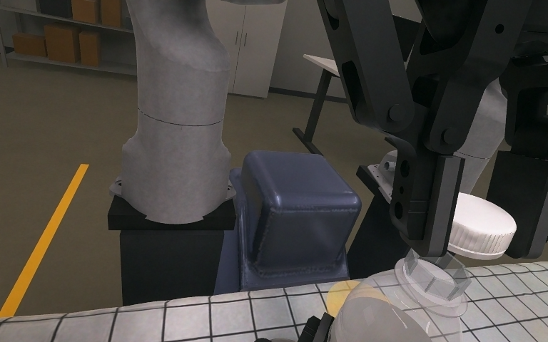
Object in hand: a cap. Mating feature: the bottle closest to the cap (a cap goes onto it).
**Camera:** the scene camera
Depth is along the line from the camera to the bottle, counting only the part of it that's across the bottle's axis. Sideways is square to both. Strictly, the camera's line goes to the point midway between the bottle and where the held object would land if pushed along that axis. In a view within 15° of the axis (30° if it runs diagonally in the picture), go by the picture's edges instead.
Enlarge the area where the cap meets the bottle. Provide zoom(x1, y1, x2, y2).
zoom(350, 180, 510, 340)
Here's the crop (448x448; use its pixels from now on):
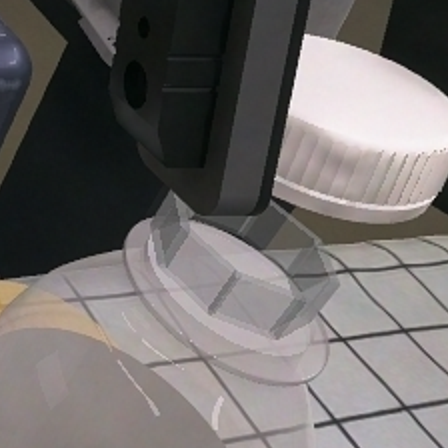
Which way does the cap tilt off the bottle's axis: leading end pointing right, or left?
right
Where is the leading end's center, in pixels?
(306, 152)
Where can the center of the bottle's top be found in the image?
(252, 234)
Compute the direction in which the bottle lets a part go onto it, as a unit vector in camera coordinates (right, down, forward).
[-0.22, 0.85, 0.47]
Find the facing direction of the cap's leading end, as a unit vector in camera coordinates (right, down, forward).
[-0.07, 0.90, 0.43]
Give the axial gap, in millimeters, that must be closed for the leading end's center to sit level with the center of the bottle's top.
15.9 mm
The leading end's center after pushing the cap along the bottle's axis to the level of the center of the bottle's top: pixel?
(252, 231)
